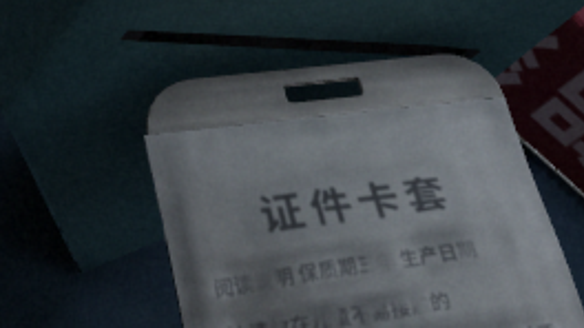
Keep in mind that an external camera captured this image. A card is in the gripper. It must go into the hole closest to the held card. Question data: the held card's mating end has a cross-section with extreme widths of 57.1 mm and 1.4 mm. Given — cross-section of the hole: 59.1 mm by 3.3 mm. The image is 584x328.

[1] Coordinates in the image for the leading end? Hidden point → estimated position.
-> x=314, y=66
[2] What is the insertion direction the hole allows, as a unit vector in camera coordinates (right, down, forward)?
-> [-0.18, -0.85, 0.49]
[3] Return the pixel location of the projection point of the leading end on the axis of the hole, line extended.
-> x=317, y=60
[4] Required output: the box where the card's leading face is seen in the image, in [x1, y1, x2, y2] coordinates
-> [163, 49, 460, 84]
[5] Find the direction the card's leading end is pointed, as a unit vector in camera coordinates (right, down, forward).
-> [-0.18, -0.85, 0.50]
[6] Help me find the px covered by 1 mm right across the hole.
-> 6.5
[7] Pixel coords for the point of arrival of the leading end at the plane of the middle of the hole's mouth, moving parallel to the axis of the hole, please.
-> x=309, y=50
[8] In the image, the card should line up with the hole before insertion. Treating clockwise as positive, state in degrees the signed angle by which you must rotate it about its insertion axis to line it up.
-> +17.7°
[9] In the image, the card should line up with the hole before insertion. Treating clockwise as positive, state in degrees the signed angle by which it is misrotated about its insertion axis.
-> -17.7°
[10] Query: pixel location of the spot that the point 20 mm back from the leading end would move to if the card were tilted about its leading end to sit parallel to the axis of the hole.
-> x=348, y=185
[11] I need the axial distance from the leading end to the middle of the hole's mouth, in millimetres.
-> 2.9
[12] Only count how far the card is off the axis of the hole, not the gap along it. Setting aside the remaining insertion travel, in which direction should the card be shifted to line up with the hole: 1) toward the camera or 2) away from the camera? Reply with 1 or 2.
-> 1
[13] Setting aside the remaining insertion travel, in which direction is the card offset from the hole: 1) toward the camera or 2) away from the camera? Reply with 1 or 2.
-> 2
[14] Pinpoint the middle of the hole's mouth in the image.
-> x=312, y=44
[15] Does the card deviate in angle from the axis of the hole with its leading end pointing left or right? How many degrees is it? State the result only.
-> 0.2° right
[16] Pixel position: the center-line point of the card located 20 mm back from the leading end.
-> x=347, y=184
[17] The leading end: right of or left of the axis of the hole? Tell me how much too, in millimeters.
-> 0.7 mm left
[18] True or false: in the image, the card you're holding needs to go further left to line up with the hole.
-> False
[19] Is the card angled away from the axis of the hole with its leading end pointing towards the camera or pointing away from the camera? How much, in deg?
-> 1.0° away
